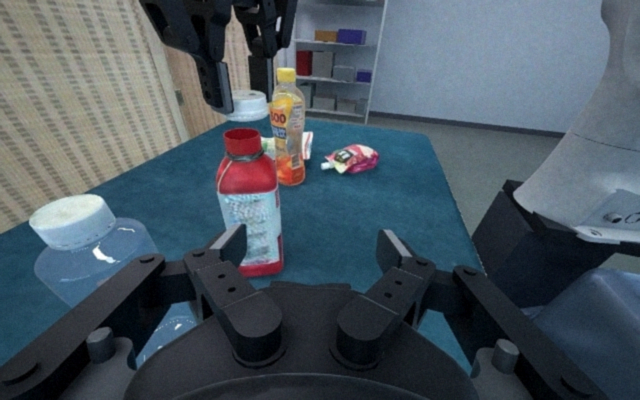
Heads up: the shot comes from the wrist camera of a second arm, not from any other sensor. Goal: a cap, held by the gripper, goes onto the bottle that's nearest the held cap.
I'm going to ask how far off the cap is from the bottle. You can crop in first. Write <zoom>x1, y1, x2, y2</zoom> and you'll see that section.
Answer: <zoom>210, 60, 310, 160</zoom>
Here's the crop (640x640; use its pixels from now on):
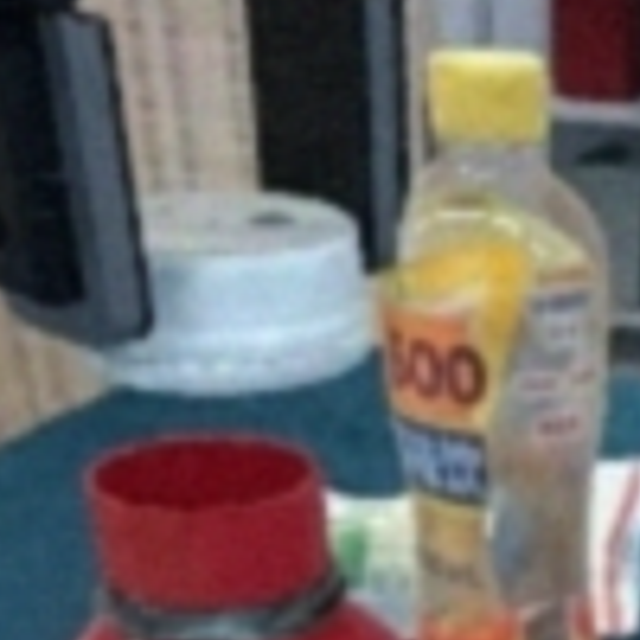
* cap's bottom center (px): (228, 350)
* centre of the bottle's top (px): (203, 472)
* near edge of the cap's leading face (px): (236, 394)
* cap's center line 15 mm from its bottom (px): (212, 240)
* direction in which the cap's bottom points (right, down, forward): [-0.04, 0.80, 0.60]
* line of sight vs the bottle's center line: 71°
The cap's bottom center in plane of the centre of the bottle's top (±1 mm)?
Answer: no
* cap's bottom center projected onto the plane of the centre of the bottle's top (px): (244, 470)
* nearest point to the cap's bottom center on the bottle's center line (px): (186, 351)
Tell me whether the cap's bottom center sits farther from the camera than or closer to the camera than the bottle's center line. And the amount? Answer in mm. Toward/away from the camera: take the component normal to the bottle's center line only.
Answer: Hard to tell from this view: somewhere between 6.0 mm closer and 6.0 mm farther. A closer look or another angle would help.
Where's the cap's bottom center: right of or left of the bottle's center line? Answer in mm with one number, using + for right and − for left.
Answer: 5.9
